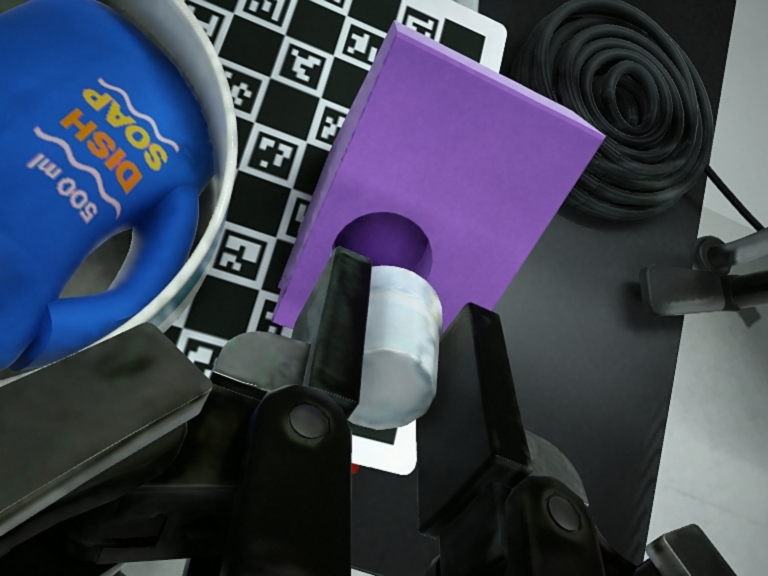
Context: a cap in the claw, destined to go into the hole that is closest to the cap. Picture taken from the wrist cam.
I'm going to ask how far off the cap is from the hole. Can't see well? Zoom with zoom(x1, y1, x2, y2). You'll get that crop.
zoom(170, 80, 530, 440)
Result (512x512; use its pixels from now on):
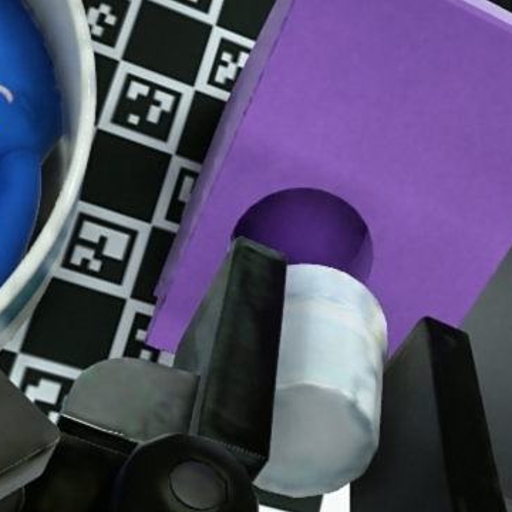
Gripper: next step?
Shift the cap 3 mm away from the viewer. Then push it straight in.
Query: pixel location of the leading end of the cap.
(303, 335)
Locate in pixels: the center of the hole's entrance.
(300, 256)
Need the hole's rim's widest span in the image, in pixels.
146
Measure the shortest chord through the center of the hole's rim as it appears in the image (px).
131
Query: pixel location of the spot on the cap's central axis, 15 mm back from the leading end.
(302, 398)
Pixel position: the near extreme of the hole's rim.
(299, 187)
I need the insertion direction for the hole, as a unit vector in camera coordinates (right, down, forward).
[-0.01, -0.50, 0.87]
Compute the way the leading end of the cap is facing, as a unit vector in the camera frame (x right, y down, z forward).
[0.00, -0.51, 0.86]
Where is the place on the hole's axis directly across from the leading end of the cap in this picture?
(301, 354)
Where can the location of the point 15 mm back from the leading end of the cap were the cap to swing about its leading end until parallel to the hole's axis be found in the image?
(304, 396)
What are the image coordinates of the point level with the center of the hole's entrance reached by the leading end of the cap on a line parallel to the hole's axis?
(301, 239)
